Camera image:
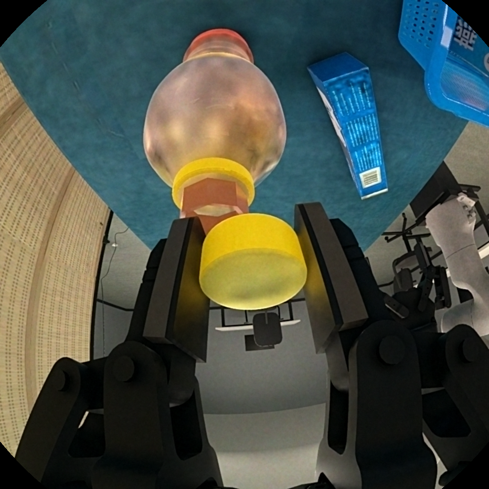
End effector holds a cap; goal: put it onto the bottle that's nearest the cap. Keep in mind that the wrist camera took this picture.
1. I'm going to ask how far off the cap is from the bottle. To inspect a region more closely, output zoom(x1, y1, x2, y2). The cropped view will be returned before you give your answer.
zoom(150, 120, 370, 340)
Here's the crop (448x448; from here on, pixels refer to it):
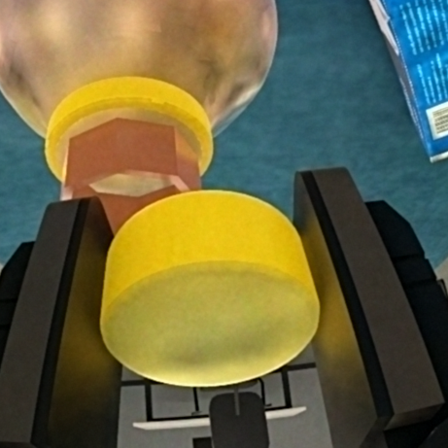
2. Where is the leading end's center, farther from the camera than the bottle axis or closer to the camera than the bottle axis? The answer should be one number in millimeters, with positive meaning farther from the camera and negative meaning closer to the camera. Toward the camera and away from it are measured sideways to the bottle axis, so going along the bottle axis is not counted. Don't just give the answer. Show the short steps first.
Leading end at (205, 263), bottle at (129, 211)
Gap along the axis ≈ 10.6 mm
Pushed straight on, it lands at (199, 203)
Its miss has a component of 4.3 px closer to the camera
Scale that way ≈ 3.24 px/mm
Offset = 4.3 / 3.24 = 1.3 mm
Answer: -1.3
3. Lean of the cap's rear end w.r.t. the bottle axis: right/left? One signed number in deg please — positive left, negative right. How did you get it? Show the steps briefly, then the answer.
Leading end at (205, 263)
10 mm back along its center line: (210, 317)
If it were straight, that would be at (211, 326)
The difference has a component of 2.4 px left
At about 7.16 px/mm, that's 2.4 / 7.16 = 0.3 mm
Its rear end leans asin(0.3 / 10) = 2° that way, so its leading end points right
Answer: 2
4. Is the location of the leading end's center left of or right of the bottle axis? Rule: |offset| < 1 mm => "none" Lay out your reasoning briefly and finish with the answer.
Leading end at (205, 263), bottle at (129, 211)
Gap along the axis ≈ 10.6 mm
Pushed straight on, it lands at (199, 203)
Its miss has a component of 70.7 px right
Scale that way ≈ 6.15 px/mm
Offset = 70.7 / 6.15 = 11.5 mm
Answer: Right
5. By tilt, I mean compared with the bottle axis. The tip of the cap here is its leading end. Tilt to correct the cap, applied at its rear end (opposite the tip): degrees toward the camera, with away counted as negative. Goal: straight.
-18°
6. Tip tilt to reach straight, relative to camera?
18° toward the camera.
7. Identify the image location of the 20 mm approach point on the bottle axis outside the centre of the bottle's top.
(131, 330)
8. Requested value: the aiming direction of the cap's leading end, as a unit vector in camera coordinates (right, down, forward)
[-0.05, -0.72, 0.69]
